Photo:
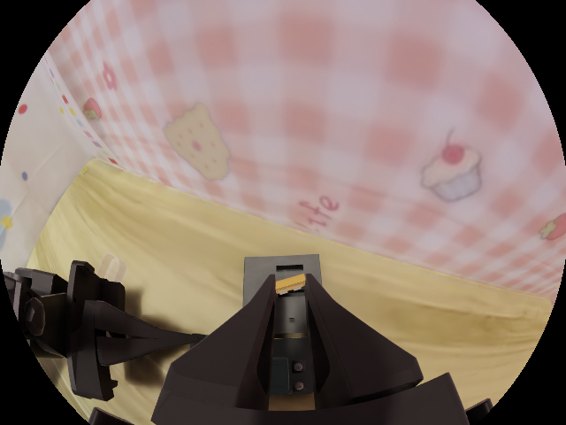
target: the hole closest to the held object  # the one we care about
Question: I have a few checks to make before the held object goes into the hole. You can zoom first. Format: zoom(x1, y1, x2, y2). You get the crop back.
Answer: zoom(230, 250, 330, 350)
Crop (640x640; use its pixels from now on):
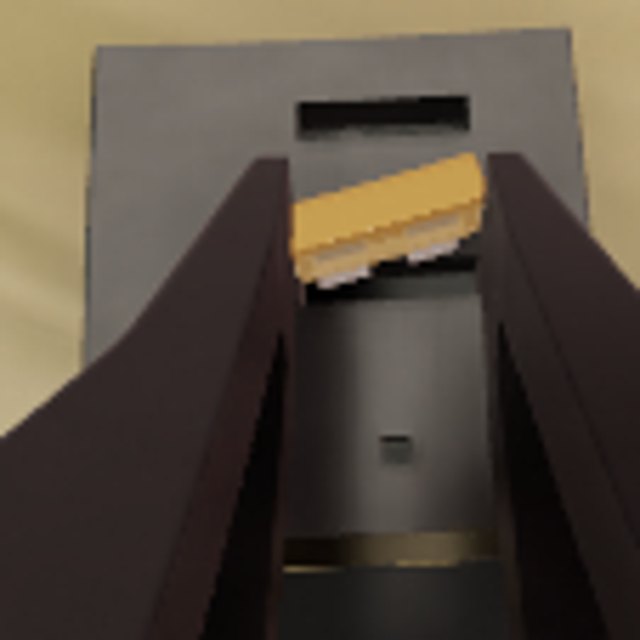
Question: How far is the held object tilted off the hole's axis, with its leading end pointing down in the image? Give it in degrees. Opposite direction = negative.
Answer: 9
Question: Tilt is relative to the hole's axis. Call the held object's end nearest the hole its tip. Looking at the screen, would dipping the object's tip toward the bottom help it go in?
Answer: No
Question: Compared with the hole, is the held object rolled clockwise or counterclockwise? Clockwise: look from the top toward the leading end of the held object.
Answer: counterclockwise
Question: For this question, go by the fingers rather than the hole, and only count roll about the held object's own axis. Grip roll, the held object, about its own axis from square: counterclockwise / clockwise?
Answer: counterclockwise
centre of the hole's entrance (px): [389, 280]
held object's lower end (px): [388, 267]
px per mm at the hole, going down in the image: 9.2
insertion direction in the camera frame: [0.05, 0.54, 0.84]
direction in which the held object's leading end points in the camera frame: [0.07, 0.66, 0.75]
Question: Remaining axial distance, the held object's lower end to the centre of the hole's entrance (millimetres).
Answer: Unclear when looking along the axis: about 0 to 11 mm. A side view would help.
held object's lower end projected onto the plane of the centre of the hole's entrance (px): [389, 276]
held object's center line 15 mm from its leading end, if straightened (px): [386, 238]
